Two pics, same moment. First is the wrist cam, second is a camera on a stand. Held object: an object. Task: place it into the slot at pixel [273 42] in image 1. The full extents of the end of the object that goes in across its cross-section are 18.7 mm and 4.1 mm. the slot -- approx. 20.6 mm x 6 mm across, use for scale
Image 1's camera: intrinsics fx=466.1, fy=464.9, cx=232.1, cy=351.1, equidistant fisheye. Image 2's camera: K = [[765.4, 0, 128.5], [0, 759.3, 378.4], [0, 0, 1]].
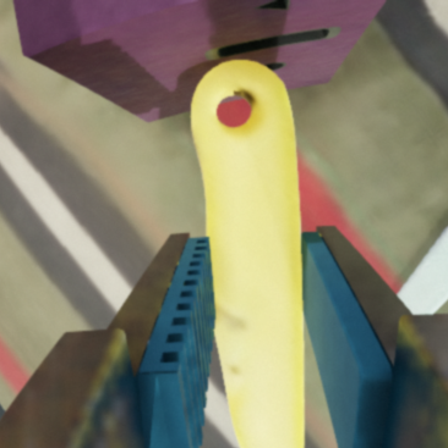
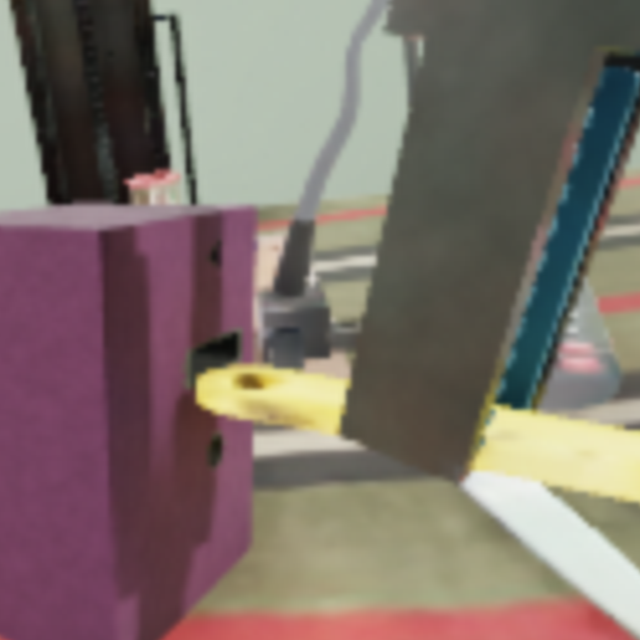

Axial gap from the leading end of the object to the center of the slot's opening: 0.14 cm
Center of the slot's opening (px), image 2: [216, 356]
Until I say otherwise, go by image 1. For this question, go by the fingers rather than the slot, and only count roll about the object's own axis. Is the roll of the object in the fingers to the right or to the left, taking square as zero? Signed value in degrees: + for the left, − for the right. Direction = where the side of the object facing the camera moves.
+1.4
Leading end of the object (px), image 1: [236, 60]
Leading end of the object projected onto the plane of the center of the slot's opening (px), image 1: [234, 54]
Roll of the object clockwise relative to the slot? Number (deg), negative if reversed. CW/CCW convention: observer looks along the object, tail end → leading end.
-0.3
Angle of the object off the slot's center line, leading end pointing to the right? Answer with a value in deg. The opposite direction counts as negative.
+7.5
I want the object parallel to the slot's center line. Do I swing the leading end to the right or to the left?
Left
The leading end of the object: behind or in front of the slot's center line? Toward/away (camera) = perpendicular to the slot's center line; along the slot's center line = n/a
Behind
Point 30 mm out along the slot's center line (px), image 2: [381, 376]
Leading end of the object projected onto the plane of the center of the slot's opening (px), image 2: [198, 380]
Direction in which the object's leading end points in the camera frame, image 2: [-0.77, -0.16, 0.62]
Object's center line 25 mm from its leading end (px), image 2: [337, 406]
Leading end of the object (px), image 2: [205, 381]
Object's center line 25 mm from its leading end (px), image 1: [249, 188]
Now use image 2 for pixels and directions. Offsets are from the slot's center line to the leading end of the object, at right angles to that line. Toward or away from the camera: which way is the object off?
Toward the camera
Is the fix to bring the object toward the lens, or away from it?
Away from the lens, 6.1 mm.
